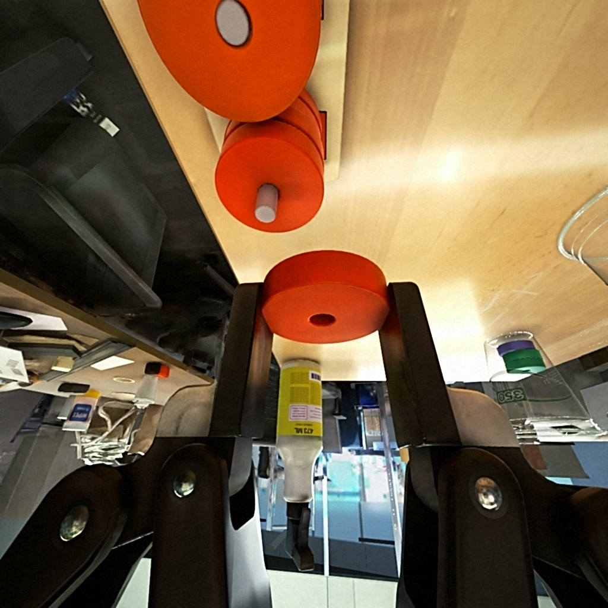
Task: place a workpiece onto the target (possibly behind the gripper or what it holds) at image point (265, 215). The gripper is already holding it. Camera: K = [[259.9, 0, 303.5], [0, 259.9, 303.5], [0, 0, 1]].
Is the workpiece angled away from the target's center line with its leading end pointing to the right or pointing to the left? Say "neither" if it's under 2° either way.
neither
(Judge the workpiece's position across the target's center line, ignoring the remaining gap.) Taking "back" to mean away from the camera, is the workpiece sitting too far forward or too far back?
too far back
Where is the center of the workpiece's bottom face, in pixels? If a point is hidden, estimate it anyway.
x=323, y=290
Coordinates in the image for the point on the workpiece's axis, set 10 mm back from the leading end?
x=324, y=319
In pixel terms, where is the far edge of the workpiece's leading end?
x=317, y=318
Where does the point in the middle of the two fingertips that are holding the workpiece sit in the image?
x=323, y=296
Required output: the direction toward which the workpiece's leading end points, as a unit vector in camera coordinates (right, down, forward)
[0.01, -0.86, 0.51]
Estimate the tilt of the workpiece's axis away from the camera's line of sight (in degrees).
56°
